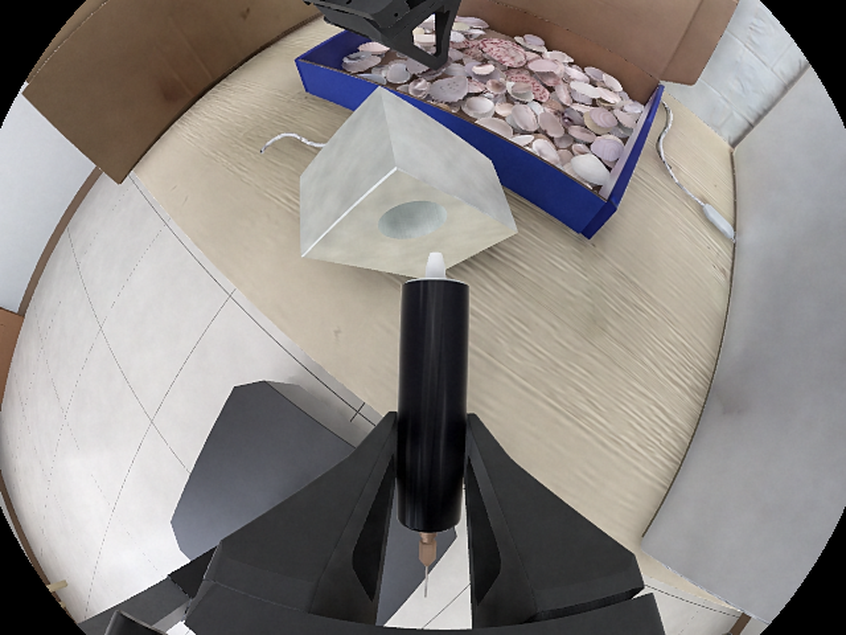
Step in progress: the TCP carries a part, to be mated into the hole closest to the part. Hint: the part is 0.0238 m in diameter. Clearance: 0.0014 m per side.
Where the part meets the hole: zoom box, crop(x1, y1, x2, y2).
crop(200, 40, 670, 510)
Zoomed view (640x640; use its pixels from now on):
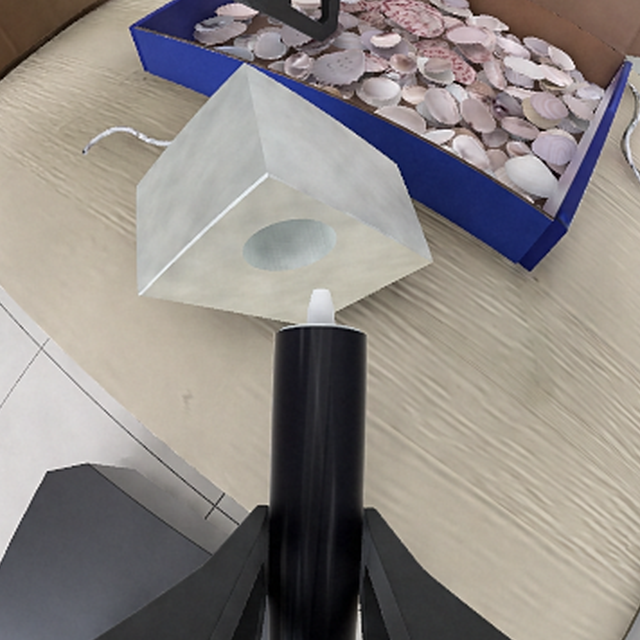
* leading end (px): [321, 291]
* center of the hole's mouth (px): [289, 247]
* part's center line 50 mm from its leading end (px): [317, 486]
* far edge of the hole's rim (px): [295, 268]
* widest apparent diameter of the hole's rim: 95 px
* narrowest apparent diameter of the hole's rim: 49 px
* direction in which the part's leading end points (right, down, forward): [0.02, -1.00, 0.10]
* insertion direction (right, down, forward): [-0.19, -0.95, 0.24]
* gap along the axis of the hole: 1.61 cm
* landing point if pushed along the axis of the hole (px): [309, 240]
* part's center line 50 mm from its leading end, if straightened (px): [363, 484]

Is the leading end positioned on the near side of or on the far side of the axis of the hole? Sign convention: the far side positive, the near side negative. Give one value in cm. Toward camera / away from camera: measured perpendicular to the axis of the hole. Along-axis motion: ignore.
-0.14

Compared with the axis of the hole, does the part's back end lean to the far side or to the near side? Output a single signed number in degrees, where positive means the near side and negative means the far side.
-8

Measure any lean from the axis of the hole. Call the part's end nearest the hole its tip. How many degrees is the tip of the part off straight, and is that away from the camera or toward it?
8°, toward the camera

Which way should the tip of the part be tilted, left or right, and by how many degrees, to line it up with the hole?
Left, 13 degrees

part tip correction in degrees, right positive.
-13
